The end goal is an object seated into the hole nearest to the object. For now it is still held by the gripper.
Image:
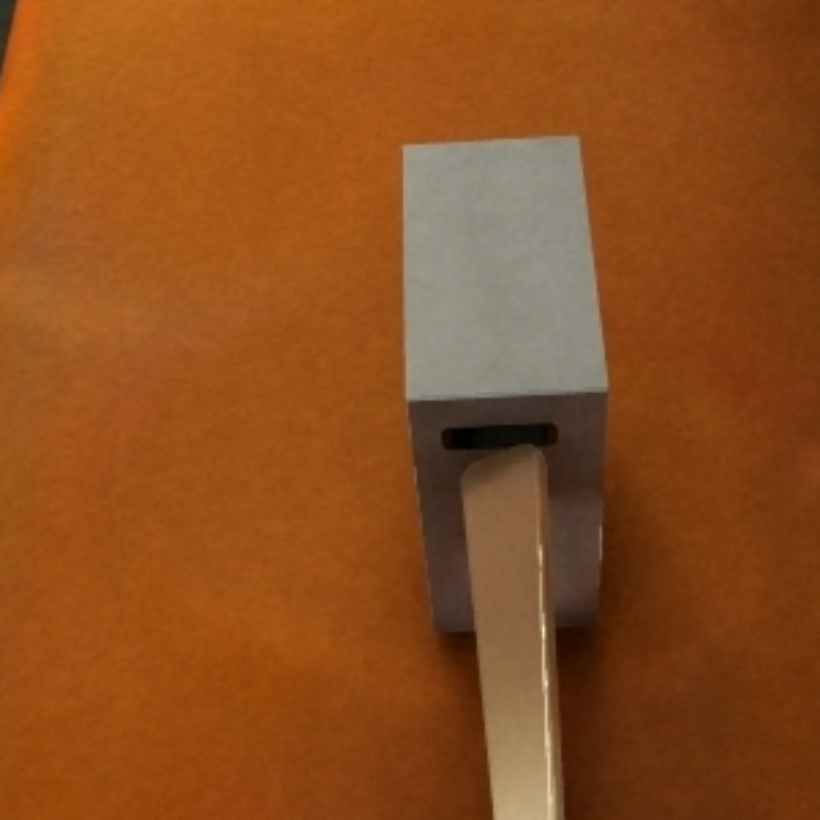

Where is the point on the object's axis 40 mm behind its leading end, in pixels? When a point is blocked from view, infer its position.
[520, 701]
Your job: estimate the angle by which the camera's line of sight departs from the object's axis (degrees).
44 degrees
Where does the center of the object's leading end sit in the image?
[502, 457]
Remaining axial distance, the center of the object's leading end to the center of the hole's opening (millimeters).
3.2 mm
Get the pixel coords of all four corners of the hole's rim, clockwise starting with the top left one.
[450, 429], [548, 424], [548, 444], [452, 448]
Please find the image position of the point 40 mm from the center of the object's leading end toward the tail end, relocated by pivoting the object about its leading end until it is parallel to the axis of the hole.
[519, 739]
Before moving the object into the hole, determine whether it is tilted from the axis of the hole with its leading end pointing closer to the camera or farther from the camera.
farther
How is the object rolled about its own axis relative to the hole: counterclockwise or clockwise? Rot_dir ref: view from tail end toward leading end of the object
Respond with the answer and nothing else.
counterclockwise
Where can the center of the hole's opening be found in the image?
[499, 436]
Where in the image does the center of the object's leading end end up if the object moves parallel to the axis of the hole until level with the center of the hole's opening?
[501, 437]
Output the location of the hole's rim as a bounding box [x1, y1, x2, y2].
[450, 424, 548, 448]
